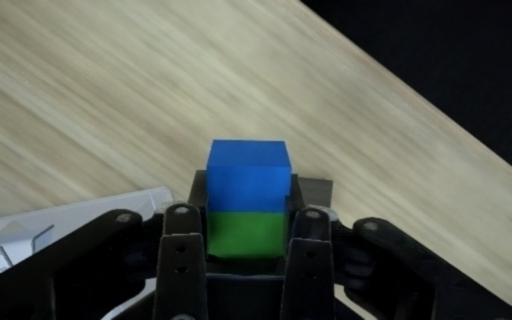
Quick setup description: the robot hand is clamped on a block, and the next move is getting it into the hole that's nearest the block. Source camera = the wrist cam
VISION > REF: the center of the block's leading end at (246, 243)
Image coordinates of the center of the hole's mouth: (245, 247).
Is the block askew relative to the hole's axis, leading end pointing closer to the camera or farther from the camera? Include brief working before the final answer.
If it were straight, the block would be seen about 60° from end-on
It's seen about 58° from end-on
Its back end leans 60 - 58 = 2° closer to the camera, so its leading end points farther from the camera
=> farther
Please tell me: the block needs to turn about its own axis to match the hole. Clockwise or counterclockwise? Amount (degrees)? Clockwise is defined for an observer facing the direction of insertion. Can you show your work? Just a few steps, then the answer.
Across its leading end, its midline runs from (216, 243) to (276, 244)
Matched to the hole, that would run from (218, 239) to (276, 247)
So it's rolled about 14° counterclockwise
=> clockwise, 14°
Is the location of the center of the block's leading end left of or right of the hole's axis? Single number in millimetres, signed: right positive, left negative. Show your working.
Leading end at (246, 243), hole at (245, 247)
Gap along the axis ≈ 3.0 mm
Pushed straight in, it lands at (246, 249)
Its miss has a component of 0.8 px right
Scale that way ≈ 2.21 px/mm
Offset = 0.8 / 2.21 = 0.4 mm
=> +0.4
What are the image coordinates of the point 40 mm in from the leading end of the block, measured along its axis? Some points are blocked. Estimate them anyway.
(248, 160)
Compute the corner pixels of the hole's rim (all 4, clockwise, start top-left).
(221, 226), (286, 234), (275, 272), (199, 261)
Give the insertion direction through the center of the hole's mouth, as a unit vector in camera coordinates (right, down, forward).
[-0.03, 0.95, 0.31]
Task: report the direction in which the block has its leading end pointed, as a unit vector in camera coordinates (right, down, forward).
[-0.03, 0.94, 0.35]
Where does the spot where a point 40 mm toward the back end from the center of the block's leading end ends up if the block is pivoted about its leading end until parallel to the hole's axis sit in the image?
(248, 158)
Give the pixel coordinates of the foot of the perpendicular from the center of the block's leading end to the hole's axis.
(246, 241)
